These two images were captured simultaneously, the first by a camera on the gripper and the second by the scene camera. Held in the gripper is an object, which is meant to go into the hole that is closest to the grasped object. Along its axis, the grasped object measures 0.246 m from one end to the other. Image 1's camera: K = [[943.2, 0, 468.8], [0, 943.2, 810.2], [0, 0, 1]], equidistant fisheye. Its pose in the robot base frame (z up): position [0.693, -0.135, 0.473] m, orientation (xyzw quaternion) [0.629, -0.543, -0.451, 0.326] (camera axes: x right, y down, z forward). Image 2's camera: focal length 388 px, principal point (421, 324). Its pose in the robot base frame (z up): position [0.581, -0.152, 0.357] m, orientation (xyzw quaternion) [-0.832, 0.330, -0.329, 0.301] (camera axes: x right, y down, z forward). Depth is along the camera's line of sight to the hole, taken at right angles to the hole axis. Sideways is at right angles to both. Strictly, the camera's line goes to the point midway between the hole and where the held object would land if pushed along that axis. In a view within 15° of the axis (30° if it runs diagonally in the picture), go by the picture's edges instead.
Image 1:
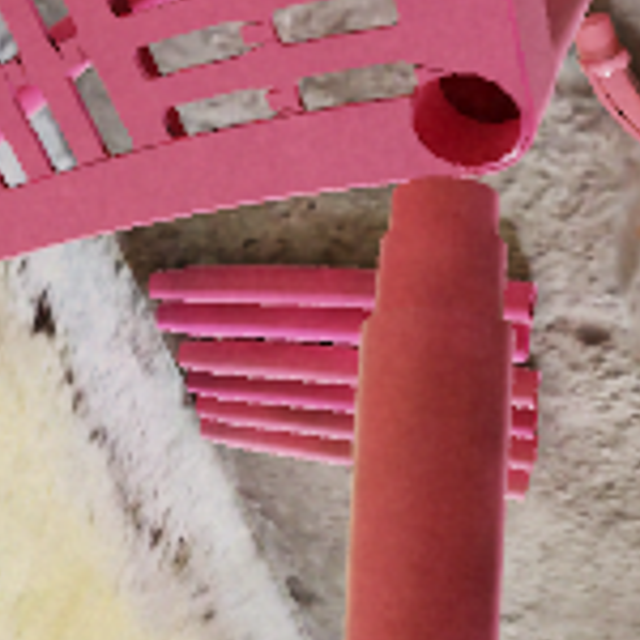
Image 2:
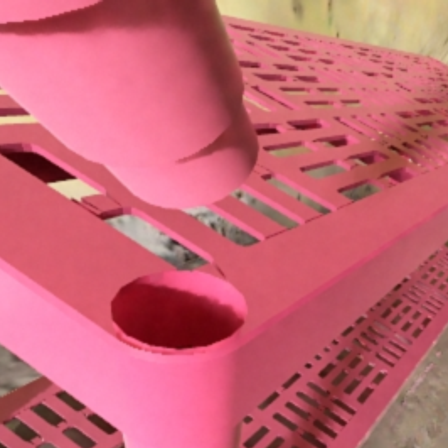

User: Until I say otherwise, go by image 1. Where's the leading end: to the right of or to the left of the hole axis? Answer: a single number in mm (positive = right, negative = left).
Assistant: 4
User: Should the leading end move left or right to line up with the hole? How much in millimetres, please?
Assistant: left, 4 mm
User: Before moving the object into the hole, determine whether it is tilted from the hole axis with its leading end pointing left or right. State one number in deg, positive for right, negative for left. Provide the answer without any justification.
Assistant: -20
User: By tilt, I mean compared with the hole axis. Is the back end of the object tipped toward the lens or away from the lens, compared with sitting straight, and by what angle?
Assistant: Away from the lens, 30°
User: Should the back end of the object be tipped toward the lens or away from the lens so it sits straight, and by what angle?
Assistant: Toward the lens, 30°
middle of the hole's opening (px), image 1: (466, 120)
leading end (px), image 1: (446, 198)
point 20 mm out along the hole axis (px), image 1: (441, 165)
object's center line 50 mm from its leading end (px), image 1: (429, 481)
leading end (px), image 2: (189, 151)
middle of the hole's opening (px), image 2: (184, 306)
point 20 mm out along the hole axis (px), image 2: (181, 209)
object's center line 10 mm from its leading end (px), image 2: (143, 83)
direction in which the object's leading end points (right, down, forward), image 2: [-0.06, 0.31, 0.95]
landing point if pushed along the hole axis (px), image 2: (191, 319)
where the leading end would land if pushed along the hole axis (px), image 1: (484, 125)
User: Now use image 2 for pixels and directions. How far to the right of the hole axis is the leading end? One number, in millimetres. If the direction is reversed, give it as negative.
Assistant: 1
